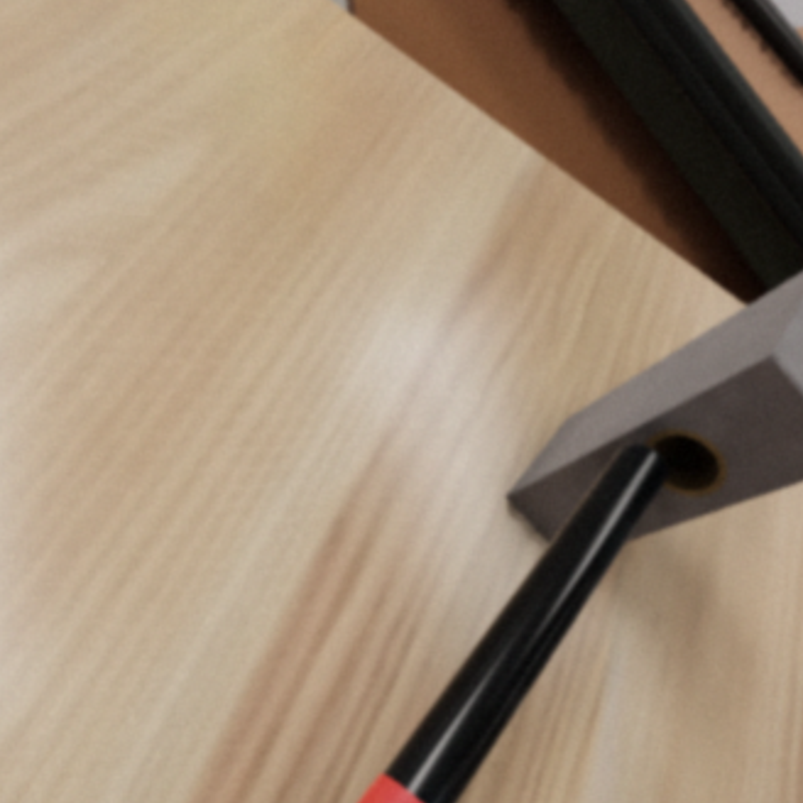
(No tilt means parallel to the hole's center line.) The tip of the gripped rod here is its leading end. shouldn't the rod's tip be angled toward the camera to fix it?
no
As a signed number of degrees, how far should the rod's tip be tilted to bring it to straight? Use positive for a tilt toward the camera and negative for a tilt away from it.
-2.8°
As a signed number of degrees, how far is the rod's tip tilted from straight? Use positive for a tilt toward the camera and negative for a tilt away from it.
+2.8°
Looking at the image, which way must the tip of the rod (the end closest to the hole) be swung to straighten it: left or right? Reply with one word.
left
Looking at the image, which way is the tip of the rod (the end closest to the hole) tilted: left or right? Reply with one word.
right
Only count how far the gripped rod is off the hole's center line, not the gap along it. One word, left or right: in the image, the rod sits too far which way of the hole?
left
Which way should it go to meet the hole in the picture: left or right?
Right
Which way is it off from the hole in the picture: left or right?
Left
